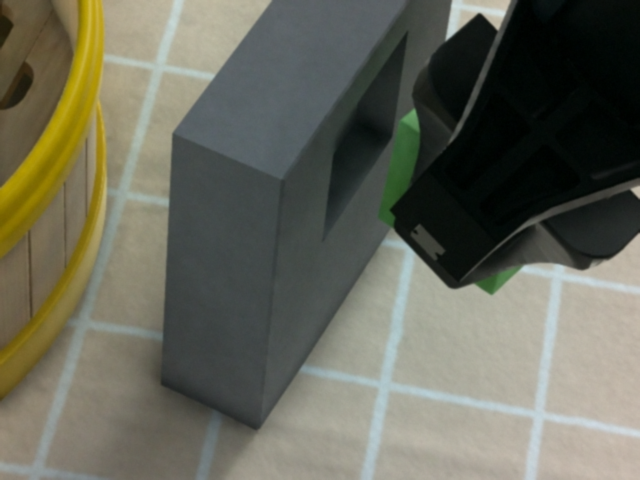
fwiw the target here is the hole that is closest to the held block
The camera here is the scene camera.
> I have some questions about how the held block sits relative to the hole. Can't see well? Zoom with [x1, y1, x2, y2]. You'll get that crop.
[190, 0, 580, 390]
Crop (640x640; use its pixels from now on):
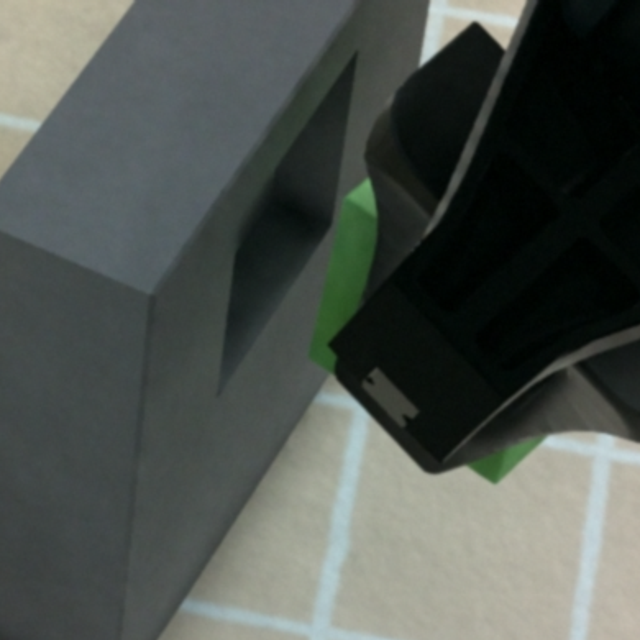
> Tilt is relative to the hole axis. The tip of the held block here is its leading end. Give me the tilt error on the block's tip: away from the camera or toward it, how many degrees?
Away from the camera, 7°
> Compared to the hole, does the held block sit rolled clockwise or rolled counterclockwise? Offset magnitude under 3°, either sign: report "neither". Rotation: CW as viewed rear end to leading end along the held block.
neither
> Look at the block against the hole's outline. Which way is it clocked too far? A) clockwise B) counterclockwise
A
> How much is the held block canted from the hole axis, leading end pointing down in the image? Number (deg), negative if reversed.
-10
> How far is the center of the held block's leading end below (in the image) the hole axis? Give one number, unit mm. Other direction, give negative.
-7.0
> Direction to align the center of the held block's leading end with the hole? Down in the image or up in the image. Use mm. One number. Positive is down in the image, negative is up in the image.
7.0
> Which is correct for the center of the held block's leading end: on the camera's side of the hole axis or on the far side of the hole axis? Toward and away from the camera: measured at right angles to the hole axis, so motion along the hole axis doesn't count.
Camera's side
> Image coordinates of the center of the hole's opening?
(287, 224)
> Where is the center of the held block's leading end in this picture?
(395, 216)
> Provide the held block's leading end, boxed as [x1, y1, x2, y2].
[305, 74, 486, 358]
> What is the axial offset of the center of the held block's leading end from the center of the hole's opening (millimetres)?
15.6 mm
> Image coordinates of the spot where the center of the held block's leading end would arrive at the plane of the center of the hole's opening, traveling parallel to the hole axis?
(297, 176)
